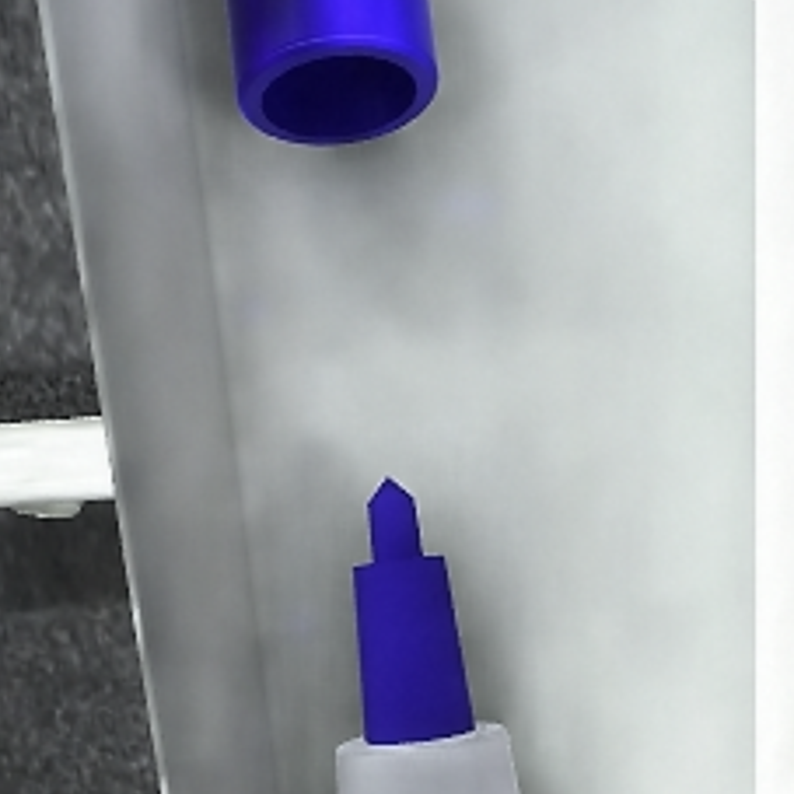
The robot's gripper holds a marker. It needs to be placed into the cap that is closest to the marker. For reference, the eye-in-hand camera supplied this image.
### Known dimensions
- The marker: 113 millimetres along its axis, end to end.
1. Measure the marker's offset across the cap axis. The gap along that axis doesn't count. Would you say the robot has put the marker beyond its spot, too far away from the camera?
Yes
